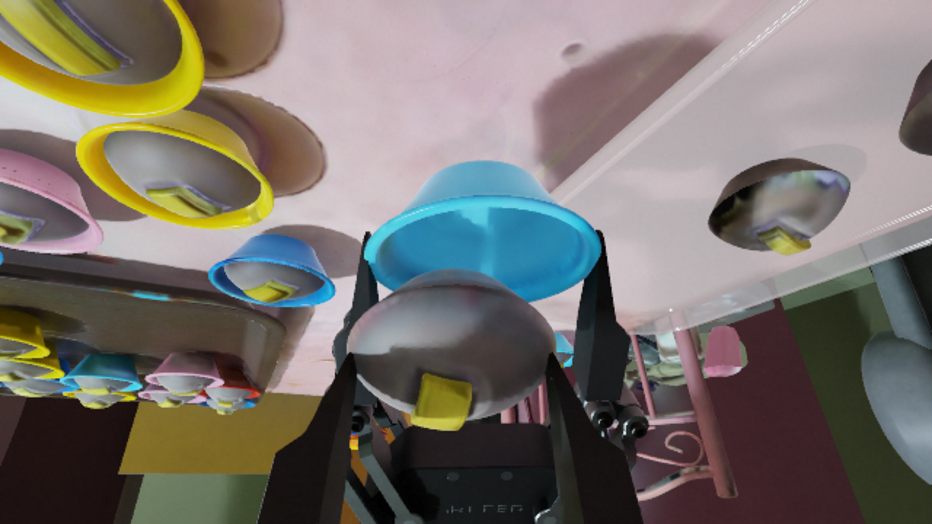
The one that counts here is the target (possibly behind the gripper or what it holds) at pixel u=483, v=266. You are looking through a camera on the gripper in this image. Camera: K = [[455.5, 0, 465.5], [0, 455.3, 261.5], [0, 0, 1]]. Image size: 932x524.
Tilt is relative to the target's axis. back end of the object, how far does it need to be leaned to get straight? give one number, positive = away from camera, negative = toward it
+20°
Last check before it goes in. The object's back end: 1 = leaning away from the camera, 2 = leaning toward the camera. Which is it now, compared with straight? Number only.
2
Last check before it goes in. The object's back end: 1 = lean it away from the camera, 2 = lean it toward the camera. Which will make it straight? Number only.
1
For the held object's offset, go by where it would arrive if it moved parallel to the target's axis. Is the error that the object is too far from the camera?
Yes
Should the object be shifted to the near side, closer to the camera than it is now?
Yes
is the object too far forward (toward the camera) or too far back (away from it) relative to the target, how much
too far back, 7 mm
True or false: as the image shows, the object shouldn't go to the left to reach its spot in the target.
True
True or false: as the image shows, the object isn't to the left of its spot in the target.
False
